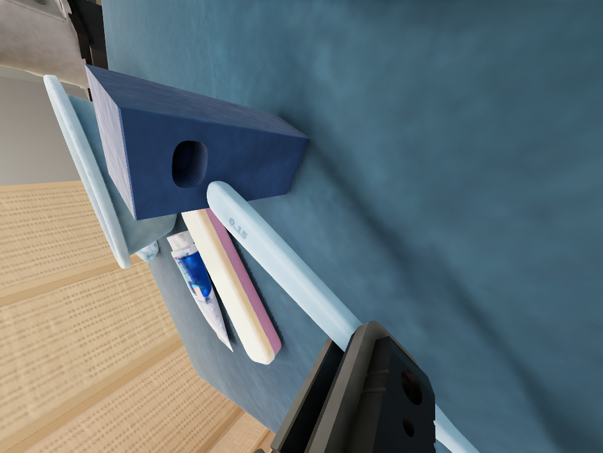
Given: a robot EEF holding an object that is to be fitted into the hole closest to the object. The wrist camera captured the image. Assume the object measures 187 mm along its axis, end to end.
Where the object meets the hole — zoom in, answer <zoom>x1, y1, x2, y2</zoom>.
<zoom>120, 70, 320, 270</zoom>
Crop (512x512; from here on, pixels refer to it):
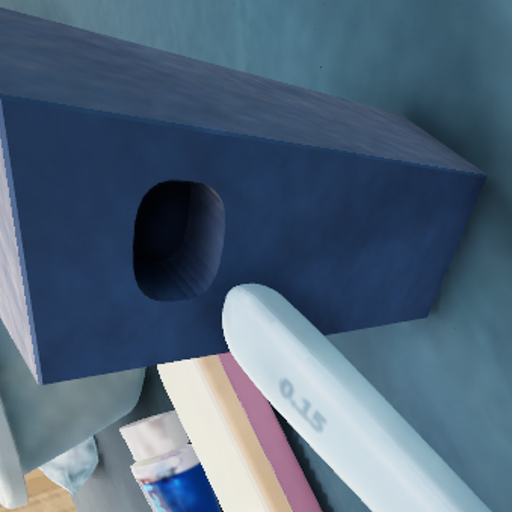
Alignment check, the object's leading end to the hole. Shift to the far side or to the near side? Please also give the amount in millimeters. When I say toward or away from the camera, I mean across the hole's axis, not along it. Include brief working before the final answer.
Leading end at [230, 296], hole at [180, 245]
Gap along the axis ≈ 4.3 mm
Pushed straight in, it lands at [217, 281]
Its miss has a component of 50.5 px to the far side
Scale that way ≈ 5.63 px/mm
Offset = 50.5 / 5.63 = 9.0 mm
Answer: near side, 9.0 mm
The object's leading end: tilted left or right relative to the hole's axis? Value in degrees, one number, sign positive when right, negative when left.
-1
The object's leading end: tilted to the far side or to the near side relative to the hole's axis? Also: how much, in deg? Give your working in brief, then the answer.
If it were straight, the object would be seen about 44° from end-on
It's seen about 56° from end-on
Its back end leans 56 - 44 = 12° to the far side, so its leading end points to the near side
Answer: near side, 12°
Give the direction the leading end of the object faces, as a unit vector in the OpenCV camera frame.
[-0.69, -0.71, 0.14]
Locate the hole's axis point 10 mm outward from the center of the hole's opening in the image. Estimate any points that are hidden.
[213, 283]
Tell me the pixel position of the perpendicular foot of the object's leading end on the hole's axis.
[194, 261]
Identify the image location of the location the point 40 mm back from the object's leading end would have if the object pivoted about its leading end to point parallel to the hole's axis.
[380, 468]
